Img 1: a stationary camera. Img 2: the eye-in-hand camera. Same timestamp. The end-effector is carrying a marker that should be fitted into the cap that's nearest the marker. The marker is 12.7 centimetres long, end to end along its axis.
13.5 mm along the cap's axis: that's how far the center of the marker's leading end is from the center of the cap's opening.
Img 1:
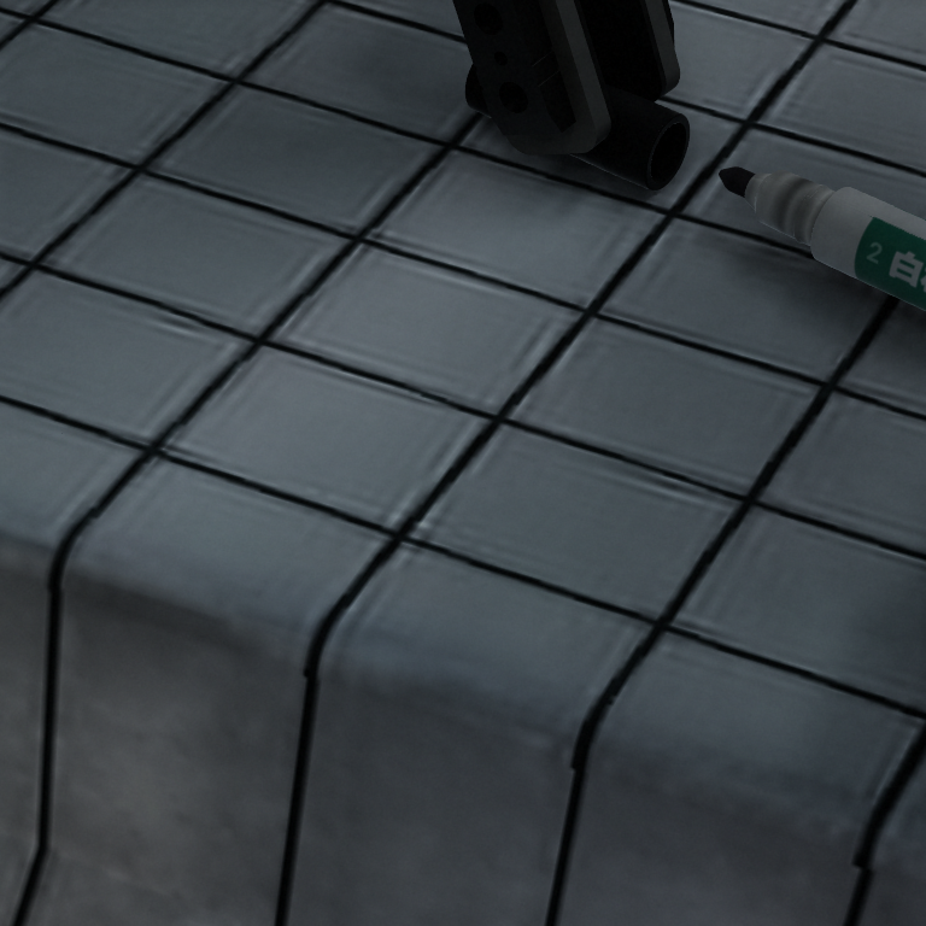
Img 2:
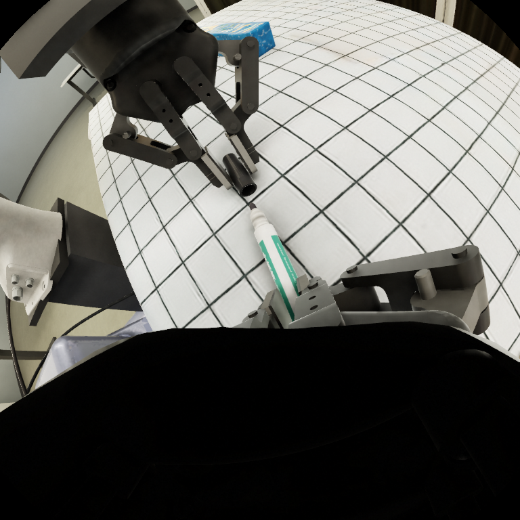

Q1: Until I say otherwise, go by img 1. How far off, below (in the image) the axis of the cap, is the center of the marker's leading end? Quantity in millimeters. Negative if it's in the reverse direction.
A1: -0.4

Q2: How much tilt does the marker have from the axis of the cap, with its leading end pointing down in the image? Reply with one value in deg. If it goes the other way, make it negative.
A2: -1

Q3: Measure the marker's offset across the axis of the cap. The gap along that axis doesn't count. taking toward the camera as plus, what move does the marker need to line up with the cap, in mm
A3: -4.3 mm

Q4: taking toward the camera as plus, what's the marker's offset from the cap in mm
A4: +4.3 mm

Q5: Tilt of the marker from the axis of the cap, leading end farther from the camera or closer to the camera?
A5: Farther
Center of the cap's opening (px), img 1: (668, 153)
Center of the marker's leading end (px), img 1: (720, 172)
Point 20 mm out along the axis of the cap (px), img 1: (757, 190)
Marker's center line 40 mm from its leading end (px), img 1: (896, 252)
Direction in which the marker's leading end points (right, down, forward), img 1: [-0.77, -0.40, 0.50]
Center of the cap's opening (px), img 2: (248, 190)
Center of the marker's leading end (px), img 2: (250, 202)
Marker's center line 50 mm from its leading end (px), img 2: (276, 258)
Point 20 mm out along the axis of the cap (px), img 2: (259, 208)
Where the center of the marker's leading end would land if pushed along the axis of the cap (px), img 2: (243, 190)
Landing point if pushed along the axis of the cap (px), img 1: (660, 147)
